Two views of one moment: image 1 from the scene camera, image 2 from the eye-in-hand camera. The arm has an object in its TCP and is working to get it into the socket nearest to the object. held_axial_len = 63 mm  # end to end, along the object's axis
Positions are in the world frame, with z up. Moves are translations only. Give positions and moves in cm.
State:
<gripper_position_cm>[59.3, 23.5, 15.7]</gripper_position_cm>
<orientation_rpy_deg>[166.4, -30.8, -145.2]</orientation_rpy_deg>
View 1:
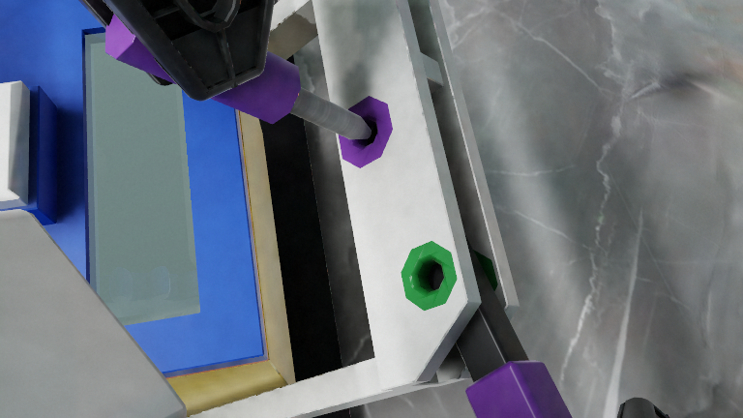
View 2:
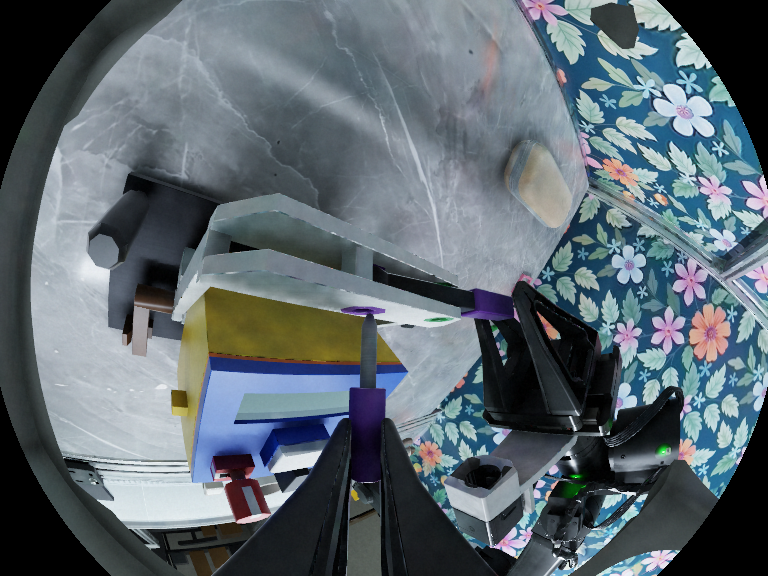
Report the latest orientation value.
[166.4, -30.8, -145.2]
